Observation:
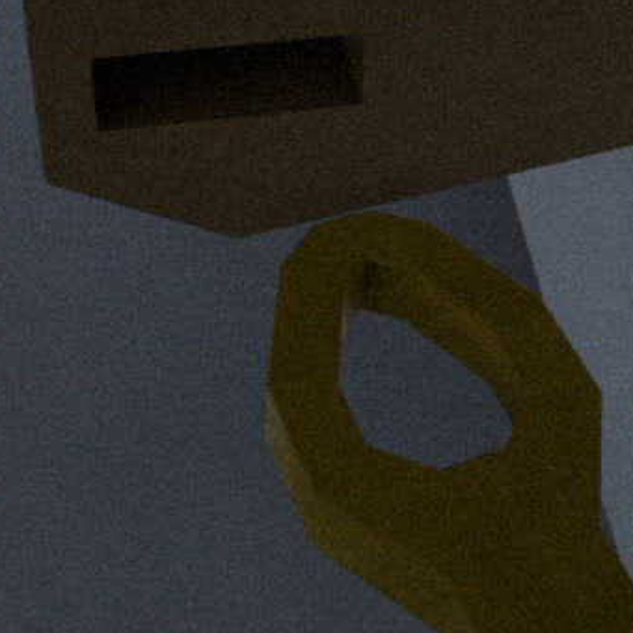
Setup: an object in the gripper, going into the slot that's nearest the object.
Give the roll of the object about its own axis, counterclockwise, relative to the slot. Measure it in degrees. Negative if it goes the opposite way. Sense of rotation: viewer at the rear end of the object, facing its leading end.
-1

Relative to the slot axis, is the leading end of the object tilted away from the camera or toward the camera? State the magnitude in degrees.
toward, 5°

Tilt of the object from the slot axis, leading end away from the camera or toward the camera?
toward

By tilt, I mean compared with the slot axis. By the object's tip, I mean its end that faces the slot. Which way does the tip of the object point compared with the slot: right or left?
Left

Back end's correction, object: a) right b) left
b

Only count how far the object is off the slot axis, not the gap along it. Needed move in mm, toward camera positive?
2 mm

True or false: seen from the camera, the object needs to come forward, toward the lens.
True

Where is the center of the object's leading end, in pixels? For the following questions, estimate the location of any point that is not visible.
[340, 242]

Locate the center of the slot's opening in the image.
[231, 82]

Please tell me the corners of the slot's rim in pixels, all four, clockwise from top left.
[90, 58], [364, 33], [362, 104], [97, 132]

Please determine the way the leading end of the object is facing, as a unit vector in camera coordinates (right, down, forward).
[-0.45, -0.57, 0.69]

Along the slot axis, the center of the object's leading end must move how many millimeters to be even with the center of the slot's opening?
27 mm

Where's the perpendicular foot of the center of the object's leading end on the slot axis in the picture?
[261, 246]

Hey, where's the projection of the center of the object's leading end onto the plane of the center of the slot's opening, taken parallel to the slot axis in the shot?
[301, 81]
